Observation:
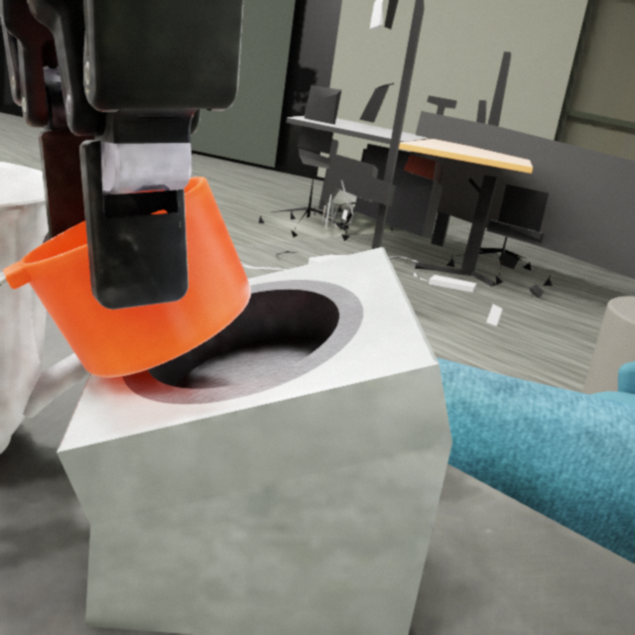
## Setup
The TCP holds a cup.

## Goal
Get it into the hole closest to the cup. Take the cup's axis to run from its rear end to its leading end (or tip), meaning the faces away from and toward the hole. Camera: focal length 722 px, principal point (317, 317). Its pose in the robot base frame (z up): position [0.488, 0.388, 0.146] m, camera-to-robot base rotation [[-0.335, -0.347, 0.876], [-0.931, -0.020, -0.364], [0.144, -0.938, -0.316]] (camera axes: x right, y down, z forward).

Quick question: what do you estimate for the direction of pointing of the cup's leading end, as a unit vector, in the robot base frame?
[-0.13, -0.49, -0.86]
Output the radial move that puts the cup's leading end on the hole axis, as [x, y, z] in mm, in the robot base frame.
[-5.5, -16.8, 6.8]
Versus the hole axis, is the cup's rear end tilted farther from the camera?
yes
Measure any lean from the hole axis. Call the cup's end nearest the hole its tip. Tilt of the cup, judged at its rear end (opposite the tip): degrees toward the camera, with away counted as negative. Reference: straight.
-6°
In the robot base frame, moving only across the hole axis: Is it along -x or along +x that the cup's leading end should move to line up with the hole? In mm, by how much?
-x, 5.5 mm
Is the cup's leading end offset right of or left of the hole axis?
left
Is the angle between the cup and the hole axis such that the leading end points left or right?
right
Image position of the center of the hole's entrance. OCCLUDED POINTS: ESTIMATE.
(242, 333)
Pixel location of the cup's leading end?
(172, 331)
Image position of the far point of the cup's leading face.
(169, 308)
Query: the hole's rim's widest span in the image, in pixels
200 px
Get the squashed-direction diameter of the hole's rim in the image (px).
84 px
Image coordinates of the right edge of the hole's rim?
(335, 303)
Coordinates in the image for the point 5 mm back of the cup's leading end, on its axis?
(164, 316)
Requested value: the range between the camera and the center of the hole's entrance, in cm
20.6 cm
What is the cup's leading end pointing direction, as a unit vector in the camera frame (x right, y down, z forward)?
[0.38, 0.86, 0.34]
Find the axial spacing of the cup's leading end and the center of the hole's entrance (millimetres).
5.4 mm
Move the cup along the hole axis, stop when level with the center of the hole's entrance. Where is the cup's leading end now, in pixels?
(178, 348)
